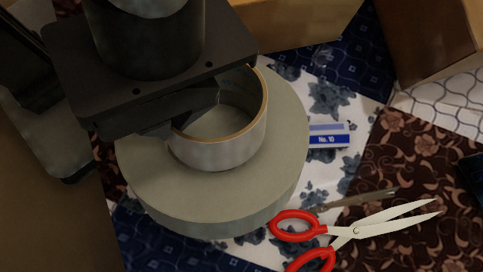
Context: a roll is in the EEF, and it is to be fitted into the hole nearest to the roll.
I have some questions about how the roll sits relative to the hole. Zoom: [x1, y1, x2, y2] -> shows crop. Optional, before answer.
[110, 30, 320, 240]
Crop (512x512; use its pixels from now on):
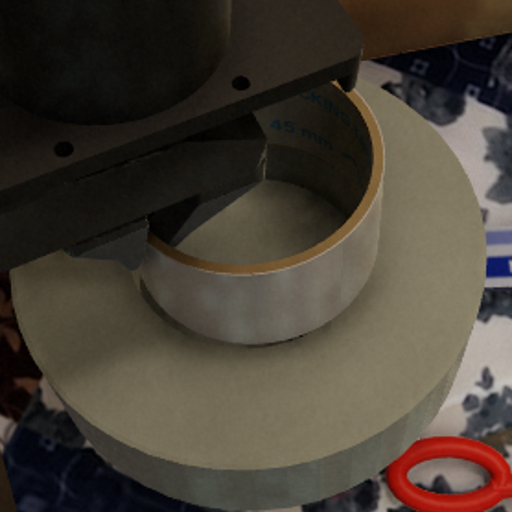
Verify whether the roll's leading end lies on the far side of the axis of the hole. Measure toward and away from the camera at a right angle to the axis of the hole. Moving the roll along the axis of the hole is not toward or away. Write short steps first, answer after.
Leading end at x=257, y=233, hole at x=249, y=237
Gap along the axis ≈ 7.6 mm
Pushed straight in, it lands at x=258, y=244
Its miss has a component of 8.0 px towards the camera
Scale that way ≈ 2.46 px/mm
Offset = 8.0 / 2.46 = 3.3 mm
=> No
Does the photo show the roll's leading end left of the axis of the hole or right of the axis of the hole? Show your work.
Leading end at x=257, y=233, hole at x=249, y=237
Gap along the axis ≈ 7.6 mm
Pushed straight in, it lands at x=258, y=244
Its miss has a component of 7.8 px right
Scale that way ≈ 2.87 px/mm
Offset = 7.8 / 2.87 = 2.7 mm
=> Right
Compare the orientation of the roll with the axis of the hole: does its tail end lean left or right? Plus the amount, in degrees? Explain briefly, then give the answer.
Leading end at x=257, y=233
20 mm back along its center line: x=253, y=201
If it were straight, that would be at x=253, y=201
The difference has a component of 0.7 px left
At about 3.09 px/mm, that's 0.7 / 3.09 = 0.2 mm
Its tail end leans asin(0.2 / 20) = 1° that way, so its leading end points right
=> Left, 1°
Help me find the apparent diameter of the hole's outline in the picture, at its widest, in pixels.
243 px
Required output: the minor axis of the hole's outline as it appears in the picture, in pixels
207 px
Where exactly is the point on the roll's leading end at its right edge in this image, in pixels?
x=377, y=219
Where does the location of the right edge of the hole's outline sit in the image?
x=369, y=224
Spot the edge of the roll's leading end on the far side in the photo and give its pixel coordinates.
x=246, y=137
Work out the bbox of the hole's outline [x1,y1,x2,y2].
[128, 140, 370, 347]
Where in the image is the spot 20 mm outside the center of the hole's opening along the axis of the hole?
x=246, y=206
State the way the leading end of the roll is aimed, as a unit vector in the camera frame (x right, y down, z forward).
[0.01, 0.50, 0.86]
